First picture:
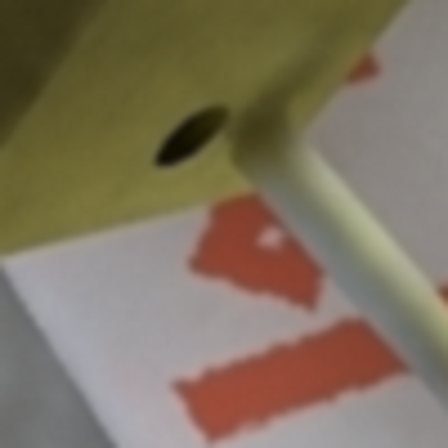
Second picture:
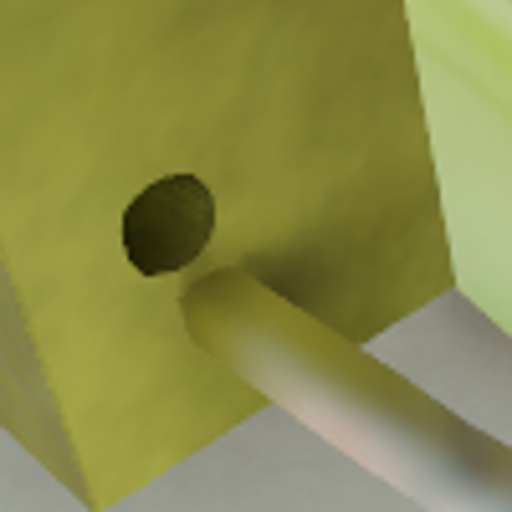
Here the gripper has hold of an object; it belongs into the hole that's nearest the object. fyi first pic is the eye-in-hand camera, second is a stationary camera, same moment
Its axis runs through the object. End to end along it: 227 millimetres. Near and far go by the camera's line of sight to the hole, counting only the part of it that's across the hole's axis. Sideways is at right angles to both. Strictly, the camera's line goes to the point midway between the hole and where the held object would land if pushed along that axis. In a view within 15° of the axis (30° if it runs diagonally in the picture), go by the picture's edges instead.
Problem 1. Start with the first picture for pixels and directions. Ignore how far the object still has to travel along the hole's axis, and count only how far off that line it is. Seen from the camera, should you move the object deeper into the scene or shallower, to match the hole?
Shallower

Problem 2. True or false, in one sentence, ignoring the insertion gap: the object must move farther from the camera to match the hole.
False, it must not move farther from the camera.

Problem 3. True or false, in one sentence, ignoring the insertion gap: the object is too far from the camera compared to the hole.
True, it is too far from the camera.

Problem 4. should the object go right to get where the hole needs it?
no

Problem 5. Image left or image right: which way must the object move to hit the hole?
Image left

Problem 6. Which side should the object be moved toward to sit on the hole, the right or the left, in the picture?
left
